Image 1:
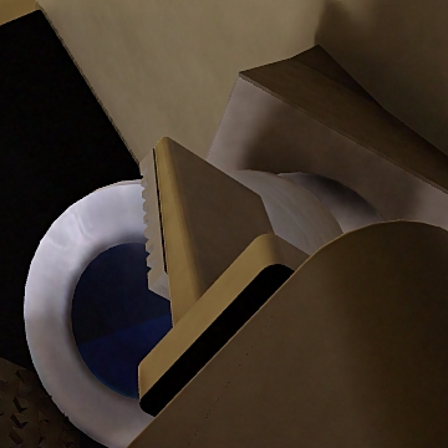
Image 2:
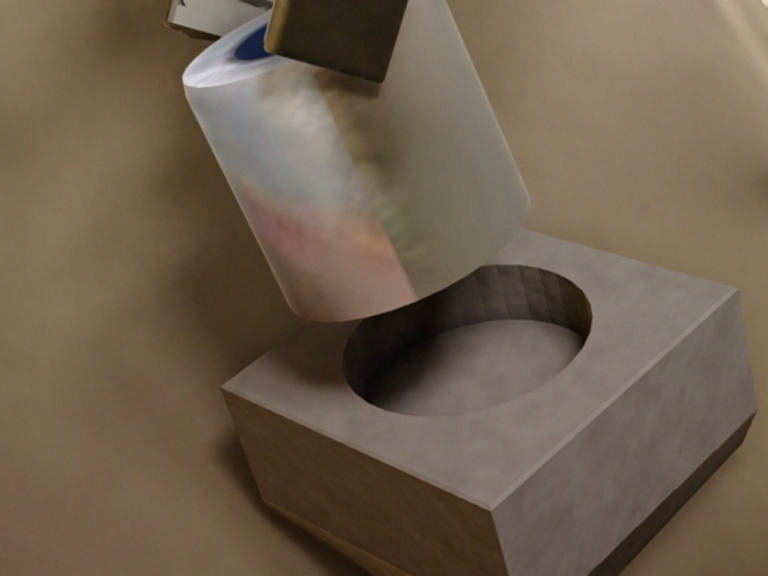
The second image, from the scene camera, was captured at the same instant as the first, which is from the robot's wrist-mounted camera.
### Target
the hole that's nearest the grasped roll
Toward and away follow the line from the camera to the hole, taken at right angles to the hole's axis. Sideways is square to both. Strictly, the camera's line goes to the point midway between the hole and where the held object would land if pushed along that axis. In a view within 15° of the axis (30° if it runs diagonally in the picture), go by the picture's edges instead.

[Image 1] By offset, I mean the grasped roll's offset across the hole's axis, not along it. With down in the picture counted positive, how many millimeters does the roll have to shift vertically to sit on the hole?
7.0 mm
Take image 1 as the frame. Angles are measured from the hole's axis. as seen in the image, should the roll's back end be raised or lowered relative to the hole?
it should be lowered.
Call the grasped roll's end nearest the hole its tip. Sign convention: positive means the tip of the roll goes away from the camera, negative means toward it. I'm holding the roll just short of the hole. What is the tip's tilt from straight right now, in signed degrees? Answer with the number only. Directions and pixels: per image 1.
10
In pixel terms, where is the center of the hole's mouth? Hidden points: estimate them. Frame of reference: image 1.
(306, 274)
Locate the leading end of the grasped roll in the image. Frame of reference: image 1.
(249, 282)
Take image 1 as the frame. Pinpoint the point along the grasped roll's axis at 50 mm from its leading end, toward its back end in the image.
(146, 318)
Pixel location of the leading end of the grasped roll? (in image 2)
(408, 248)
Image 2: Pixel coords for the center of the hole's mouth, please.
(465, 335)
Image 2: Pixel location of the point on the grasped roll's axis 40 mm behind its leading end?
(331, 82)
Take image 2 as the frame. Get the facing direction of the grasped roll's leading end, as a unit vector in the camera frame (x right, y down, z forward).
[0.40, 0.84, 0.38]
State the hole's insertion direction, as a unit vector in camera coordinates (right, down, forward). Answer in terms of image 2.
[0.25, 0.82, 0.51]
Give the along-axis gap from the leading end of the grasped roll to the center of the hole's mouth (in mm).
25.9 mm
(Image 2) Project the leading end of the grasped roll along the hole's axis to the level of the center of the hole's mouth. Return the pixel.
(435, 346)
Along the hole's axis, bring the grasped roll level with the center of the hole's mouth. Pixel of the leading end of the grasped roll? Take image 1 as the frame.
(293, 251)
